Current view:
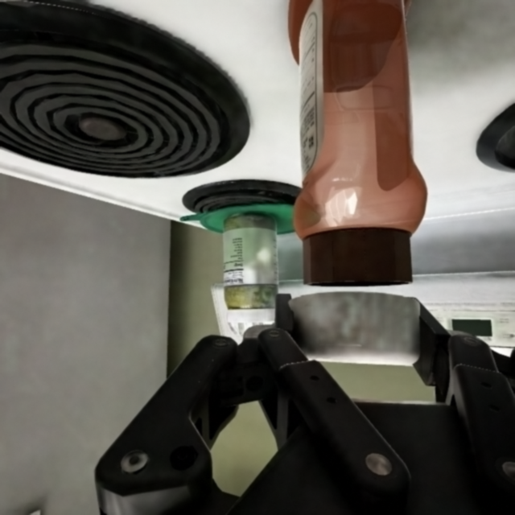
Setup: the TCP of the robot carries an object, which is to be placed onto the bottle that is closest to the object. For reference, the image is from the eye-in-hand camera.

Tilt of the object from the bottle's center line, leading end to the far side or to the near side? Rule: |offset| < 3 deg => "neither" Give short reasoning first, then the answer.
If it were straight, the object would be seen about 90° from end-on
It's seen about 80° from end-on
Its back end leans 90 - 80 = 10° to the near side, so its leading end points to the far side
Answer: far side
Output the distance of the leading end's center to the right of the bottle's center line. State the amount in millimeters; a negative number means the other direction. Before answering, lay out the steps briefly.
Leading end at [350, 304], bottle at [356, 284]
Gap along the axis ≈ 8.9 mm
Pushed straight on, it lands at [350, 283]
Its miss has a component of 6.5 px left
Scale that way ≈ 2.32 px/mm
Offset = 6.5 / 2.32 = 2.8 mm
Answer: -2.8
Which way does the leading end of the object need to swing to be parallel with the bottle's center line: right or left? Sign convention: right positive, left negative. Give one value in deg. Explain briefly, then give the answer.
Leading end at [350, 304]
20 mm back along its center line: [352, 351]
If it were straight, that would be at [352, 351]
The difference has a component of 0.2 px left
At about 2.46 px/mm, that's 0.2 / 2.46 = 0.1 mm
Its back end leans asin(0.1 / 20) = 0° that way
Answer: 0
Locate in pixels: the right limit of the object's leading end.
[419, 304]
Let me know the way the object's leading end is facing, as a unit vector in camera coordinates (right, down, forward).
[0.05, -0.95, 0.30]
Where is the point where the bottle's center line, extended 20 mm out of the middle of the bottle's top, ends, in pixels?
[358, 329]
